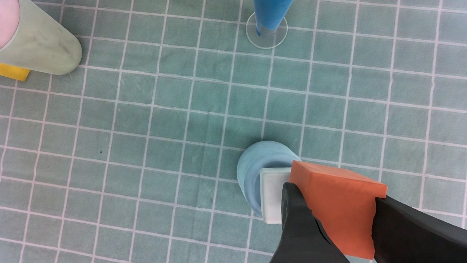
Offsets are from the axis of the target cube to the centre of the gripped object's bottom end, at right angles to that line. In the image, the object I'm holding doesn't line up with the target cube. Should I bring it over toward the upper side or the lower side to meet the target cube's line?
lower
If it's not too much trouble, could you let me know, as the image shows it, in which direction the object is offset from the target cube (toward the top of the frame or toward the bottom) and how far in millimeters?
Toward the top of the frame, 6.3 mm
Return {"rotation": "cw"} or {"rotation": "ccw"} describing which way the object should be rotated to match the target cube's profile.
{"rotation": "ccw"}
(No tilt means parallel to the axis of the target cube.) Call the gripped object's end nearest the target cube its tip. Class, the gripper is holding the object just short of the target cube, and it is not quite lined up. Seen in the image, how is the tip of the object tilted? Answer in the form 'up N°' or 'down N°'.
up 3.9°
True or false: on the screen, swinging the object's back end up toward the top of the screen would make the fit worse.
False
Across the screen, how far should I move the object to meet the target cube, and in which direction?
15.4 mm to the left
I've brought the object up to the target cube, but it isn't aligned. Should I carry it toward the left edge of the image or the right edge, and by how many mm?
The left edge, 15.4 mm
